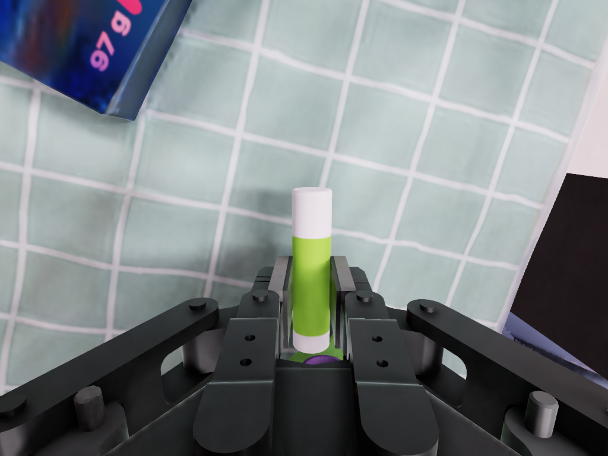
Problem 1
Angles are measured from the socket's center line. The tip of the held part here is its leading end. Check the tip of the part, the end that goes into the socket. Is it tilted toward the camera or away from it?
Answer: Toward the camera
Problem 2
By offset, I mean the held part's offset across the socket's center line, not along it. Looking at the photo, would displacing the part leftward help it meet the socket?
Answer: No
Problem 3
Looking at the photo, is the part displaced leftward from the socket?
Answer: Yes
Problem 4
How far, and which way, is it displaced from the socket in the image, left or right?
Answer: 5.7 mm left
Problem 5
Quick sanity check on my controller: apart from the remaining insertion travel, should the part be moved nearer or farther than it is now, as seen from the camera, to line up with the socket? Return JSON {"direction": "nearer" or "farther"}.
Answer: {"direction": "nearer"}
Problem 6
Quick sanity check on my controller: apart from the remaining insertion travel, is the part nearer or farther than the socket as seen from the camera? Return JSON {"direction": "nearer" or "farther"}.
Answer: {"direction": "farther"}
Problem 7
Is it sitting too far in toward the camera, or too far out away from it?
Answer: Too far out away from it
